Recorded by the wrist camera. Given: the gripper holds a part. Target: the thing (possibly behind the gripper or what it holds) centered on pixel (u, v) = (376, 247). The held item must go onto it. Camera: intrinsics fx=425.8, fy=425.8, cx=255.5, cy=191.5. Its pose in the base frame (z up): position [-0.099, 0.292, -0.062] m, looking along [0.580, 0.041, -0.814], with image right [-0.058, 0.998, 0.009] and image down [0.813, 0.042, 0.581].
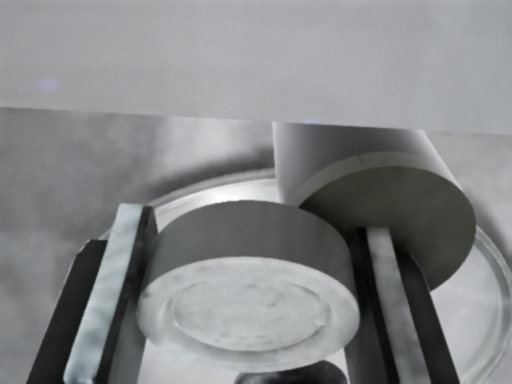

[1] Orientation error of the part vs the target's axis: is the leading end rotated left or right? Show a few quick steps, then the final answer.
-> Leading end at (250, 268)
10 mm back along its center line: (249, 313)
If it were straight, that would be at (250, 308)
The difference has a component of 2.8 px left
At about 5.29 px/mm, that's 2.8 / 5.29 = 0.5 mm
Its rear end leans asin(0.5 / 10) = 3° that way, so its leading end points right
Final answer: Right

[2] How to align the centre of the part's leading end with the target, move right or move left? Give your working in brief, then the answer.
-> Leading end at (250, 268), target at (376, 247)
Gap along the axis ≈ 4.1 mm
Pushed straight on, it lands at (250, 254)
Its miss has a component of 125.4 px left
Scale that way ≈ 4.76 px/mm
Offset = 125.4 / 4.76 = 26.3 mm
Final answer: Right

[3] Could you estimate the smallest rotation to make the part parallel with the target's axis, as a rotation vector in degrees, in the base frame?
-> [-1, -9, 0]

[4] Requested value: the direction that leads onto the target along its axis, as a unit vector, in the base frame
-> [0.00, 0.00, -1.00]

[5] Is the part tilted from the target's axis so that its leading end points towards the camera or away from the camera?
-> Towards

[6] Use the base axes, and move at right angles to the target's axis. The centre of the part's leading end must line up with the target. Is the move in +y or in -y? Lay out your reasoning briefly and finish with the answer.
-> Move right ≈ 26.4 mm, along [-0.26, 0.97, 0.00]
Move away from the camera ≈ 3.5 mm, along [0.97, 0.26, 0.00]
y: 26.4 × 0.97 + 3.5 × 0.26 = 26.5 mm
Final answer: +y
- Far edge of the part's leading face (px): (268, 317)
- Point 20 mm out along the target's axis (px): (404, 327)
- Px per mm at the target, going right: 4.9
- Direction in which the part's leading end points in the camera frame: [0.01, -0.70, 0.71]
